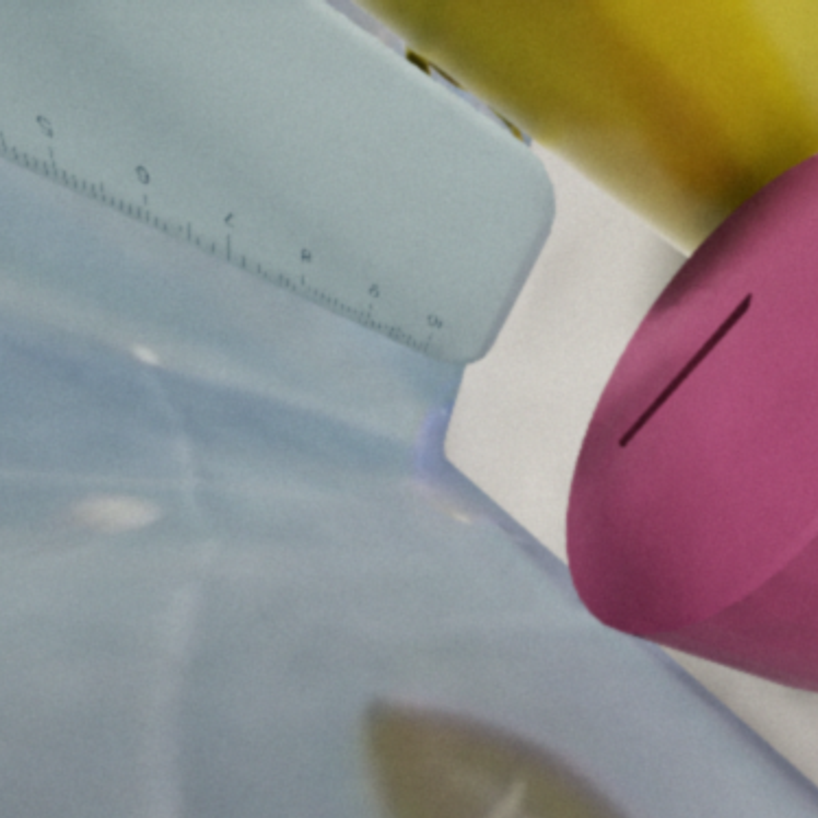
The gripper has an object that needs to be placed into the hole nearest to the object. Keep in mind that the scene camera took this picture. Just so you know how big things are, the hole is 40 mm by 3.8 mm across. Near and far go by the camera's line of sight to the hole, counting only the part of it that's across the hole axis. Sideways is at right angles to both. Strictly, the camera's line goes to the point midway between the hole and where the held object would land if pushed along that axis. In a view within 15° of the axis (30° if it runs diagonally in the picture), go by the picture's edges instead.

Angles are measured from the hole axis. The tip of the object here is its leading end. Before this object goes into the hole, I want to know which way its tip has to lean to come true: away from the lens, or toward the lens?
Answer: Toward the lens
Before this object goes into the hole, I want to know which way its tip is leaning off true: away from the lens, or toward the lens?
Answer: Away from the lens
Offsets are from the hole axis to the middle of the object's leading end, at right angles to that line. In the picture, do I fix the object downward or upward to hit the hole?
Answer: Fix it upward in the picture.
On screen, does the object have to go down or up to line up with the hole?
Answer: Up
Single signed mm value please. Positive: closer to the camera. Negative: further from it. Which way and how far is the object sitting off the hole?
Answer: 3.0
